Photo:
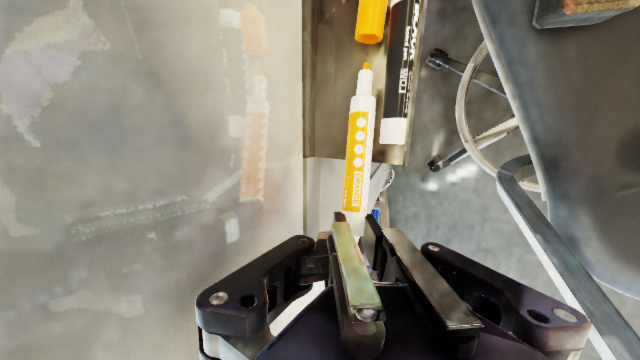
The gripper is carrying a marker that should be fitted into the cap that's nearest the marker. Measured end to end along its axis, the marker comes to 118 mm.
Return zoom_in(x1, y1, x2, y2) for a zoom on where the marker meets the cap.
zoom_in(320, 10, 430, 120)
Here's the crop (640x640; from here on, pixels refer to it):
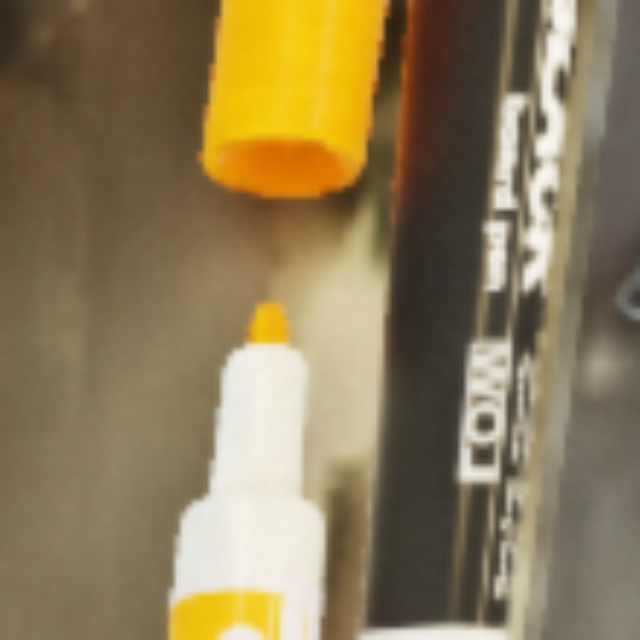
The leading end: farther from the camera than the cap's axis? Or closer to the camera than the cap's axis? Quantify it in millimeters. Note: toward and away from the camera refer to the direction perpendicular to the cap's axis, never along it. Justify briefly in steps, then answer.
Leading end at [270, 307], cap at [280, 167]
Gap along the axis ≈ 13.2 mm
Pushed straight in, it lands at [287, 184]
Its miss has a component of 16.3 px farther from the camera
Scale that way ≈ 3.45 px/mm
Offset = 16.3 / 3.45 = 4.7 mm
Answer: Farther, 4.7 mm
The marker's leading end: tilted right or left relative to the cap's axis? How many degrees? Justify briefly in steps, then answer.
Leading end at [270, 307]
30 mm back along its center line: [249, 559]
If it were straight, that would be at [234, 571]
The difference has a component of 13.0 px right
At about 8.44 px/mm, that's 13.0 / 8.44 = 1.5 mm
Its back end leans asin(1.5 / 30) = 3° that way, so its leading end points left
Answer: Left, 3°
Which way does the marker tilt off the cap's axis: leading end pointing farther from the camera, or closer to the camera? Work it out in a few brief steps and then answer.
If it were straight, the marker would be seen about 75° from end-on
It's seen about 62° from end-on
Its back end leans 75 - 62 = 13° closer to the camera, so its leading end points farther from the camera
Answer: Farther
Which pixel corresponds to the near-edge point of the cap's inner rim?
[284, 141]
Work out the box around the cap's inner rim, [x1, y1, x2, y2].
[219, 141, 343, 191]
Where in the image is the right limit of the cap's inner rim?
[344, 171]
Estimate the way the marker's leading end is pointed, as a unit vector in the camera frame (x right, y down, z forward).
[0.09, -1.00, 0.02]
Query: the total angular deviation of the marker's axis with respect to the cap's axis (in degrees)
13°
